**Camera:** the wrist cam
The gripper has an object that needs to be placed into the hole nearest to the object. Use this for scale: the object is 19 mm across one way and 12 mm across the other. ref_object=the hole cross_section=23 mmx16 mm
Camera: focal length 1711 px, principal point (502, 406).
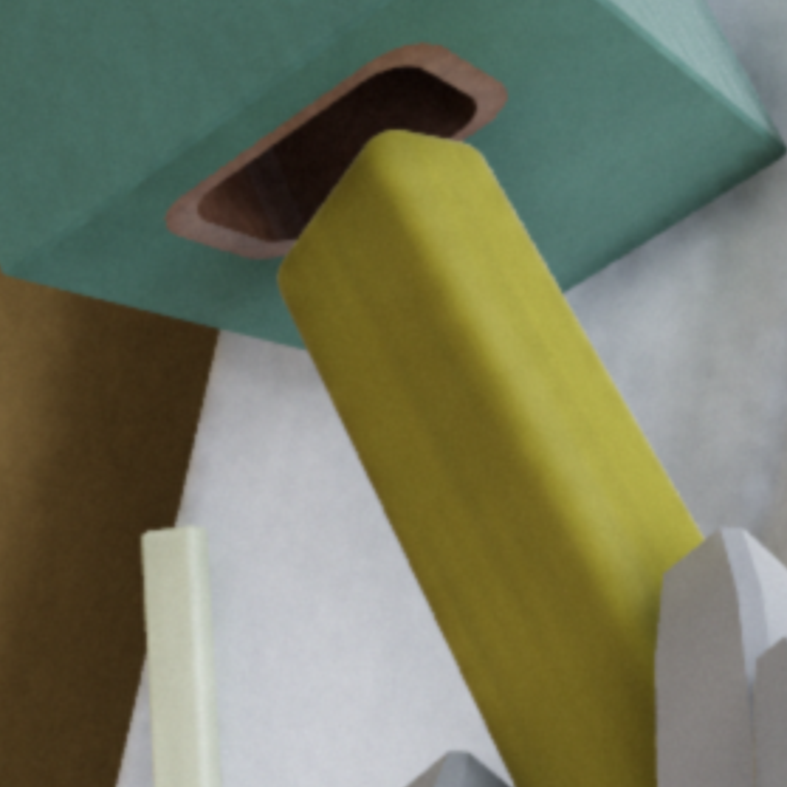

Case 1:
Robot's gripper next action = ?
Swing the object's tail end 3 degrees left and 11 degrees to the far side, pivoting on its leading end. Roll it 19 degrees clockwise, as seen from its tail end. Then guide it straight in.
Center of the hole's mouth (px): (339, 159)
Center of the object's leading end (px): (368, 202)
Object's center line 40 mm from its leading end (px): (579, 605)
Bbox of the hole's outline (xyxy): [178, 54, 492, 249]
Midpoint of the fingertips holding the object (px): (631, 723)
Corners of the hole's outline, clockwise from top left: (178, 212), (400, 54), (492, 109), (286, 249)
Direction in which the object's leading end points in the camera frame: [-0.41, -0.78, 0.48]
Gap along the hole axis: 4.8 mm
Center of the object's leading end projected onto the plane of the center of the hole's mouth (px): (347, 154)
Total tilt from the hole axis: 11 degrees
